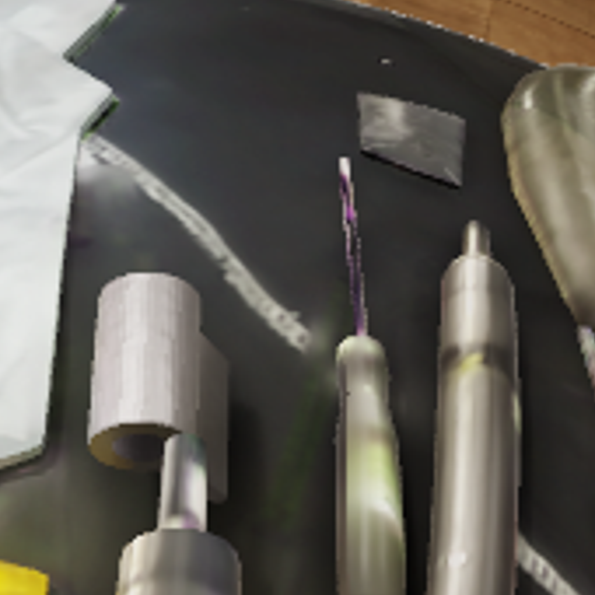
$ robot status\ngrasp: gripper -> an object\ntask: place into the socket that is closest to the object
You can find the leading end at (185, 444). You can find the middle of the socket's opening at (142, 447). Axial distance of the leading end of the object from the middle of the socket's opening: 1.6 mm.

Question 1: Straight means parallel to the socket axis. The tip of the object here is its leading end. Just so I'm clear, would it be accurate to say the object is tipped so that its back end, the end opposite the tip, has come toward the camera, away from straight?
Yes
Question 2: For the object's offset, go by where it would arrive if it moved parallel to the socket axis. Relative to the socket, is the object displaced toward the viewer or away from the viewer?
Toward the viewer
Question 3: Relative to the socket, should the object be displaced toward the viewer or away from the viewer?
Away from the viewer
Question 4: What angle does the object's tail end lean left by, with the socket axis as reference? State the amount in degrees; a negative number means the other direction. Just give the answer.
0.9
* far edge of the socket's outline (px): (142, 461)
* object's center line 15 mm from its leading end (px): (183, 503)
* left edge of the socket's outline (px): (111, 447)
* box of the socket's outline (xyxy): [112, 433, 171, 461]
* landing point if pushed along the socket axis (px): (186, 437)
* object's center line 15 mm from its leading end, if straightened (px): (183, 515)
